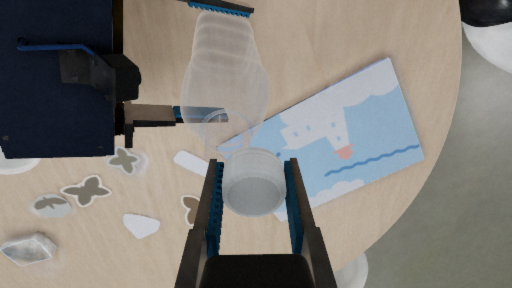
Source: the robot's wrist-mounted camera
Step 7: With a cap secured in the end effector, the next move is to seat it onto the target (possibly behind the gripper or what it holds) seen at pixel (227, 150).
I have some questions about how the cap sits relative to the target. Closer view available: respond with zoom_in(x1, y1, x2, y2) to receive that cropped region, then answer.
zoom_in(160, 90, 340, 270)
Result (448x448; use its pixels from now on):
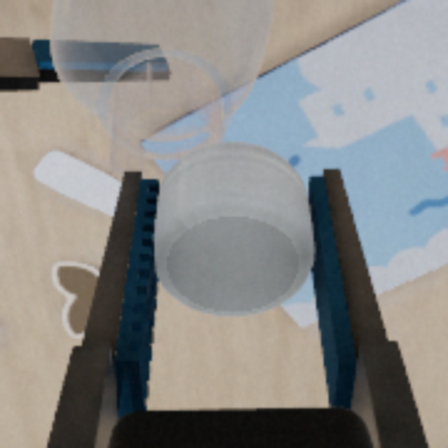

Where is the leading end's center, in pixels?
[232, 196]

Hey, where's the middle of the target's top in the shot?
[167, 150]

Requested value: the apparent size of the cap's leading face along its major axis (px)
143 px

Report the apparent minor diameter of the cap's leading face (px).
111 px

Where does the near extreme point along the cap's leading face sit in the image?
[228, 137]

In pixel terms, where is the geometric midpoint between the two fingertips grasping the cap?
[232, 202]

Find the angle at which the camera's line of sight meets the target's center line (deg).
37.0 degrees

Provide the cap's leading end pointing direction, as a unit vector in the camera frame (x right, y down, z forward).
[-0.01, -0.56, 0.83]

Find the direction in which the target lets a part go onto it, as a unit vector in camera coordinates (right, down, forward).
[-0.11, -0.58, 0.81]

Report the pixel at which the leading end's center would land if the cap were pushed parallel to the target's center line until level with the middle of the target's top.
[227, 161]

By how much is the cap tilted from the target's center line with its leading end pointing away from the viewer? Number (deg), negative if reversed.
+1.8

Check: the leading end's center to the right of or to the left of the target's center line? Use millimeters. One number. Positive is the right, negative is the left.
+13.6

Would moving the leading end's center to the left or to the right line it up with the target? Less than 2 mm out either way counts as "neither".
left

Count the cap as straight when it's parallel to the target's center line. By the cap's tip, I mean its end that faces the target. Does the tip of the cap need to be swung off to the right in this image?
No.

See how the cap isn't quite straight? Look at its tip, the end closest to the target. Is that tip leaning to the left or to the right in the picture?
Right

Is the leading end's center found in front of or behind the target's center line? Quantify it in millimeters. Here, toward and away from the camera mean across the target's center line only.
behind, 5.1 mm

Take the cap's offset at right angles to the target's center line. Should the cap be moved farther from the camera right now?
No
